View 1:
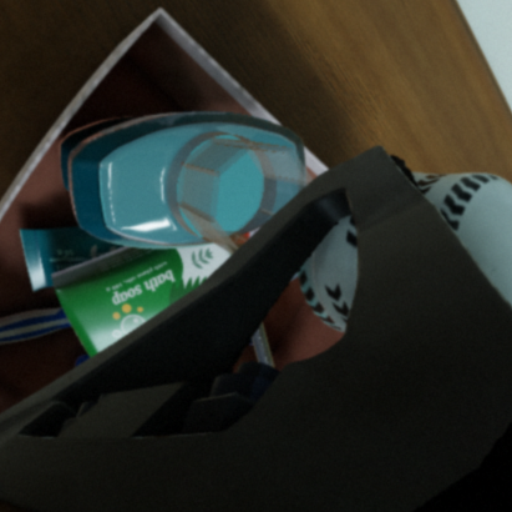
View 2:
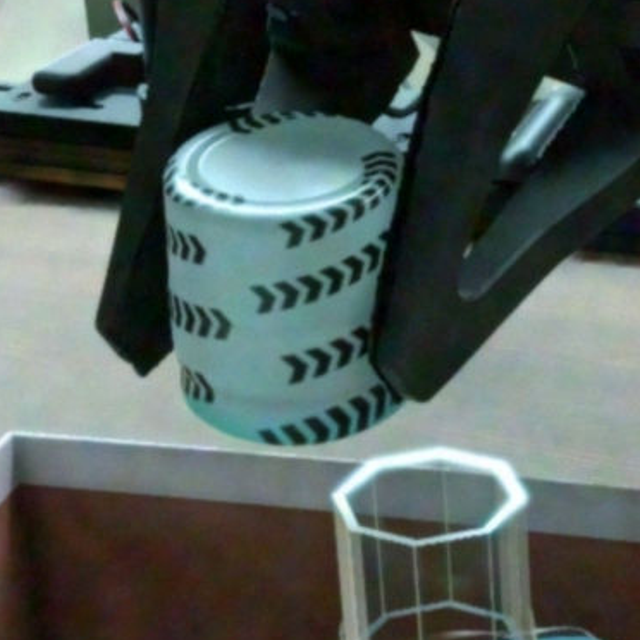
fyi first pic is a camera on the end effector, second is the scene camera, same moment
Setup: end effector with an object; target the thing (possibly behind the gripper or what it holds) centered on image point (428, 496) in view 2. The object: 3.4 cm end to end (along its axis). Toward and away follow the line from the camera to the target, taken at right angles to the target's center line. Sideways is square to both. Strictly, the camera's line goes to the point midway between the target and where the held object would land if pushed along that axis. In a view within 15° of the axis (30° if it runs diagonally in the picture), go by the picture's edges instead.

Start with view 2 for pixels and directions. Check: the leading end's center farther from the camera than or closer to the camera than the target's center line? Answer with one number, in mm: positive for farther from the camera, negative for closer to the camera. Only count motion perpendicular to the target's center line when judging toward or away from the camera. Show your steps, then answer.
View 2: leading end at (300, 382), target at (428, 496)
View 1: leading end at (360, 255), target at (264, 201)
Let g be the gap along the axis, d the offset away from view 2's camera, and s the offset to the right in view 2
s ≈ -16.2 mm
In view 2 it looks 16.5 mm out along the axis: 0.87 g + 0.49 d + 0.02 s = 16.5
In view 1 it looks 5.0 mm across the axis (down is positive): 1.0 d - 0.01 s = 5.0
Solving: g = 16.6 mm, d = 4.8 mm
Final answer: 4.8
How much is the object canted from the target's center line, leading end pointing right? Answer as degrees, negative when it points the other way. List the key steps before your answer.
Leading end at (300, 382)
30 mm back along its center line: (286, 187)
If it were straight, that would be at (281, 175)
The difference has a component of 4.0 px right
At about 7.75 px/mm, that's 4.0 / 7.75 = 0.5 mm
Its rear end leans asin(0.5 / 30) = 1° that way, so its leading end points left
Final answer: -1
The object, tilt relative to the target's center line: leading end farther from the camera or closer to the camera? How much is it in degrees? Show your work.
Leading end at (300, 382)
30 mm back along its center line: (286, 187)
If it were straight, that would be at (281, 175)
The difference has a component of 10.3 px closer to the camera
At about 2.74 px/mm, that's 10.3 / 2.74 = 3.8 mm
Its rear end leans asin(3.8 / 30) = 7° that way, so its leading end points farther from the camera
Final answer: 7 degrees farther
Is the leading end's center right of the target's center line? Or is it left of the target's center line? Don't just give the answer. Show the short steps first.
Leading end at (300, 382), target at (428, 496)
Gap along the axis ≈ 16.5 mm
Pushed straight on, it lands at (310, 488)
Its miss has a component of 117.3 px left
Scale that way ≈ 7.25 px/mm
Offset = 117.3 / 7.25 = 16.2 mm
Final answer: Left
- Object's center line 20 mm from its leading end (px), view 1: (431, 263)
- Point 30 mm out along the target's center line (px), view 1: (344, 225)
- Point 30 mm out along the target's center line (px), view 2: (415, 296)
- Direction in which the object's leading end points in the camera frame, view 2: [0.04, 0.84, 0.53]
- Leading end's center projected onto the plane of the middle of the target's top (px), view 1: (318, 240)
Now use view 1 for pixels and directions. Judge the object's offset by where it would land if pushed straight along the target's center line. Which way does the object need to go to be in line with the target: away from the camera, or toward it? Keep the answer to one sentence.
It needs to go toward the camera.
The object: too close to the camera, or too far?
Too far
